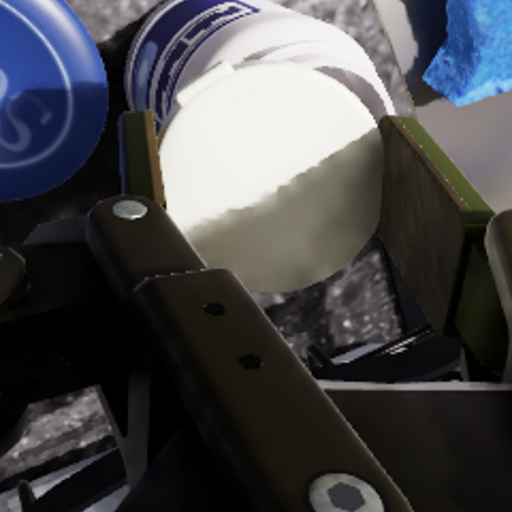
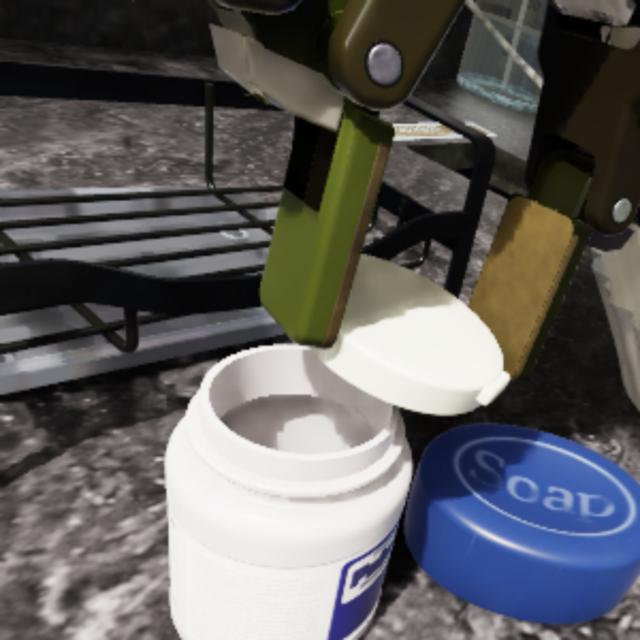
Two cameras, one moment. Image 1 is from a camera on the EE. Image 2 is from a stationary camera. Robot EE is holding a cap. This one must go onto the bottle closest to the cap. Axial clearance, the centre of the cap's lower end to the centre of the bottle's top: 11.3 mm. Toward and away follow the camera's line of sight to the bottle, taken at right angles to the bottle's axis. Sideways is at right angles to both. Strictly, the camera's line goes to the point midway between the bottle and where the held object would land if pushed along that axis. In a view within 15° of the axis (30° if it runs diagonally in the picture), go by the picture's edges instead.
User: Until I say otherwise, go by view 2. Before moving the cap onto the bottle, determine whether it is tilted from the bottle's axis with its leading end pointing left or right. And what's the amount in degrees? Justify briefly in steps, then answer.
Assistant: Leading end at [395, 343]
10 mm back along its center line: [417, 305]
If it were straight, that would be at [404, 301]
The difference has a component of 13.0 px right
At about 5.18 px/mm, that's 13.0 / 5.18 = 2.5 mm
Its rear end leans asin(2.5 / 10) = 14° that way, so its leading end points left
Answer: Left, 14°

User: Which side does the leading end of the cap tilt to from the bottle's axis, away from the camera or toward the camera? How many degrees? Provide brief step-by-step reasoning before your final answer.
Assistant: Leading end at [395, 343]
10 mm back along its center line: [417, 305]
If it were straight, that would be at [404, 301]
The difference has a component of 0.5 px away from the camera
At about 2.39 px/mm, that's 0.5 / 2.39 = 0.2 mm
Its rear end leans asin(0.2 / 10) = 1° that way, so its leading end points toward the camera
Answer: Toward, 1°

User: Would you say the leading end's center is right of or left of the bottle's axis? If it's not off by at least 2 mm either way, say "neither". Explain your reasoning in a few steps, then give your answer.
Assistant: Leading end at [395, 343], bottle at [306, 396]
Gap along the axis ≈ 11.3 mm
Pushed straight on, it lands at [386, 387]
Its miss has a component of 78.0 px right
Scale that way ≈ 5.05 px/mm
Offset = 78.0 / 5.05 = 15.4 mm
Answer: Right

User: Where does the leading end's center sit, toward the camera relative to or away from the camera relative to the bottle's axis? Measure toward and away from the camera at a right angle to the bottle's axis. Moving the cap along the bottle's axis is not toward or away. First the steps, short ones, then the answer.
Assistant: View 2: leading end at [395, 343], bottle at [306, 396]
View 1: leading end at [263, 171], bottle at [316, 146]
Let g be the gap along the axis, d the offset away from view 2's camera, and s the offset to the right in view 2
s ≈ 15.4 mm
In view 2 it looks 12.8 mm out along the axis: 0.79 g + 0.61 d - 0.04 s = 12.8
In view 1 it looks 9.6 mm across the axis (down is positive): 0.99 d + 0.15 s = 9.6
Solving: g = 11.3 mm, d = 7.4 mm
Answer: Away

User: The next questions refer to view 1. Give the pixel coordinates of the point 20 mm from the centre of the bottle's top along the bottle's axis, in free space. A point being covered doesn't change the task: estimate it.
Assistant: [368, 180]

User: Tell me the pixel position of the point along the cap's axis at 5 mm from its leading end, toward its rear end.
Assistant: [268, 178]

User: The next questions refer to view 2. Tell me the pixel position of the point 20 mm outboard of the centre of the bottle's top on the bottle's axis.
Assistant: [316, 309]

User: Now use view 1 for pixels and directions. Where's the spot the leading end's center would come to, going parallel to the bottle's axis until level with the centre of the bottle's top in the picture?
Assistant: [239, 151]
